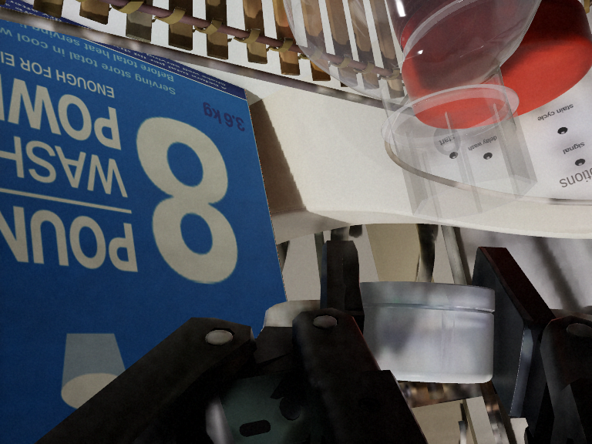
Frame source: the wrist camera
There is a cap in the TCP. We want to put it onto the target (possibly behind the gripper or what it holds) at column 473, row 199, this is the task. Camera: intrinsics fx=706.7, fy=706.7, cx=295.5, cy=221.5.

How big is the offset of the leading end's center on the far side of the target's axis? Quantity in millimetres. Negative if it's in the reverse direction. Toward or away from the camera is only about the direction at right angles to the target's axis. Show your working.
Leading end at (421, 287), target at (473, 199)
Gap along the axis ≈ 15.1 mm
Pushed straight on, it lands at (406, 223)
Its miss has a component of 7.2 px away from the camera
Scale that way ≈ 1.21 px/mm
Offset = 7.2 / 1.21 = 6.0 mm
Answer: 6.0
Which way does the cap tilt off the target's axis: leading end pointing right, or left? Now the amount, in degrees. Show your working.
Leading end at (421, 287)
10 mm back along its center line: (420, 333)
If it were straight, that would be at (432, 332)
The difference has a component of 11.7 px left
At about 4.67 px/mm, that's 11.7 / 4.67 = 2.5 mm
Its back end leans asin(2.5 / 10) = 14° that way, so its leading end points right
Answer: Right, 14°
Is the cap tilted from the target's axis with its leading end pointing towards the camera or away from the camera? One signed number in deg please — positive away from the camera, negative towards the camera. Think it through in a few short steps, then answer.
If it were straight, the cap would be seen about 80° from end-on
It's seen about 85° from end-on
Its back end leans 85 - 80 = 5° away from the camera, so its leading end points towards the camera
Answer: -5
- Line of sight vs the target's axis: 74°
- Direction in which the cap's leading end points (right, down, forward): [0.05, -0.99, 0.16]
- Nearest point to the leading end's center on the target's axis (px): (491, 267)
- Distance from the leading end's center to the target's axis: 16.2 mm
